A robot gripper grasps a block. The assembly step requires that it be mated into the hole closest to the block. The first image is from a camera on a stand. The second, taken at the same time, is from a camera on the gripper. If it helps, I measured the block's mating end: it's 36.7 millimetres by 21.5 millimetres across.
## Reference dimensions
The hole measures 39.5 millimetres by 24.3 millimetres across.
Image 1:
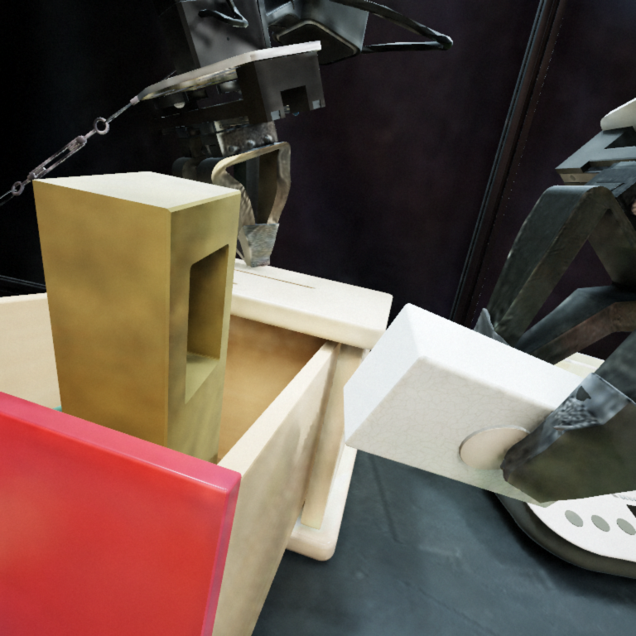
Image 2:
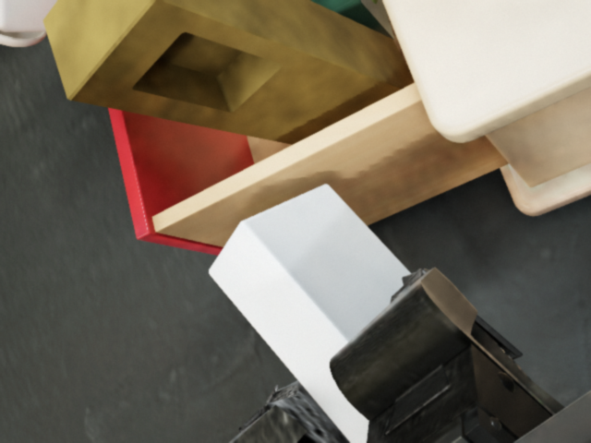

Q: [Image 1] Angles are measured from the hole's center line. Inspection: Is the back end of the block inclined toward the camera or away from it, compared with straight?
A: The back end is inclined 18° away from the camera.
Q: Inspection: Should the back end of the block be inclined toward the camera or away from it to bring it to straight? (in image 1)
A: The back end should be inclined 18° toward the camera.
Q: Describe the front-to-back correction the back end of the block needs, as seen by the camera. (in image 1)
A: Leaning toward the camera
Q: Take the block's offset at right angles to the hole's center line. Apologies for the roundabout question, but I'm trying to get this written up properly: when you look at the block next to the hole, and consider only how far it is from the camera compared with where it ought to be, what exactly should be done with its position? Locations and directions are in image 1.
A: Move it farther from the camera
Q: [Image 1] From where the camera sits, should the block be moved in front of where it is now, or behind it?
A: behind
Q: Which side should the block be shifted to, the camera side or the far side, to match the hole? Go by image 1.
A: The far side, 1.1 mm.
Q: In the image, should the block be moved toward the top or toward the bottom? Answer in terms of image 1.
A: Top
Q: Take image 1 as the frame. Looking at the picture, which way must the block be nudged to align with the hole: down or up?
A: Up
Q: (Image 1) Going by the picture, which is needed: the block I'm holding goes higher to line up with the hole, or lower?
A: higher
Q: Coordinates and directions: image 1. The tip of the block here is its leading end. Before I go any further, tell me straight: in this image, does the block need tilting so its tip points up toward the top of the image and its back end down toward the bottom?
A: No
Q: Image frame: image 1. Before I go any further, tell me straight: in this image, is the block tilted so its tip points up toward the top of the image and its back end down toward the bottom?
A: Yes
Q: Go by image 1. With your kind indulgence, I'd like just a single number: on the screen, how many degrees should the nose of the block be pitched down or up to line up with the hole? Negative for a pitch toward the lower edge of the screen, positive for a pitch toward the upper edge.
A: -7°
